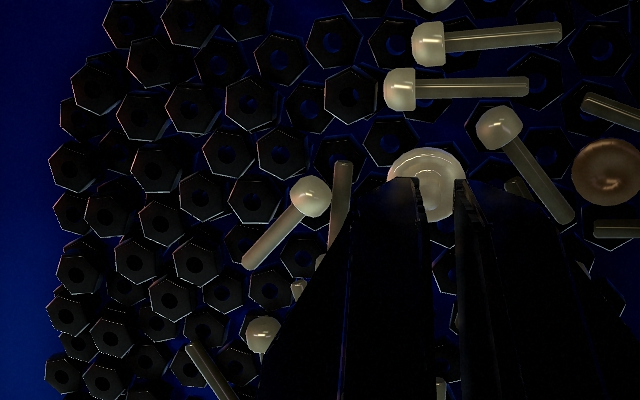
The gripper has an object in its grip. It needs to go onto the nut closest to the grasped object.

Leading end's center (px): (425, 183)
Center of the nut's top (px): (440, 170)
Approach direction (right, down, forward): [0.21, -0.31, 0.93]
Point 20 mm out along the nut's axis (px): (430, 214)
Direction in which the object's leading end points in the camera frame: [0.06, -0.46, 0.89]
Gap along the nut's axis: 4.5 mm
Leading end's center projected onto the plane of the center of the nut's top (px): (428, 174)

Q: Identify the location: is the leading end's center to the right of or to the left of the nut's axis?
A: Left

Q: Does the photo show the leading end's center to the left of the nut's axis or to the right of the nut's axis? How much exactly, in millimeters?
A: Left, 1.6 mm

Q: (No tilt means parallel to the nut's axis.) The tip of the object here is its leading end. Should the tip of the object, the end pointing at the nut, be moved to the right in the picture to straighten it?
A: Yes

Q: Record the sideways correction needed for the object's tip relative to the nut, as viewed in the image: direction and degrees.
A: Right, 10°

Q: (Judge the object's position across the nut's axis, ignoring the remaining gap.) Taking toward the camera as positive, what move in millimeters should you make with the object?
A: 1.1 mm

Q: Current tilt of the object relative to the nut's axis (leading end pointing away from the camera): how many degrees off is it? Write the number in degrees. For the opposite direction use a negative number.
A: -7
